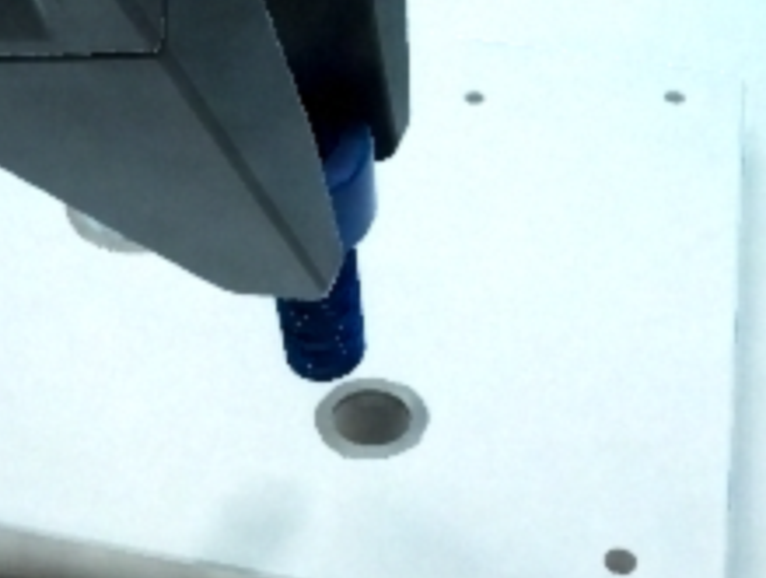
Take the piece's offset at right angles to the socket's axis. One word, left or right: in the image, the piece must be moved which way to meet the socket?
right
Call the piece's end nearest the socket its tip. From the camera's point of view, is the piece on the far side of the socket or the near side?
The near side
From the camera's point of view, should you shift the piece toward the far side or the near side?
The far side
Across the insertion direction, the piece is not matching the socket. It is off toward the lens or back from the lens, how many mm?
Toward the lens, 4.1 mm.
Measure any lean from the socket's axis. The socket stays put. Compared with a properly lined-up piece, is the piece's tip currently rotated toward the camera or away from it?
The tip is rotated 12° away from the camera.
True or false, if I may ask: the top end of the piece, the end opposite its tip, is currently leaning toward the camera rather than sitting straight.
True
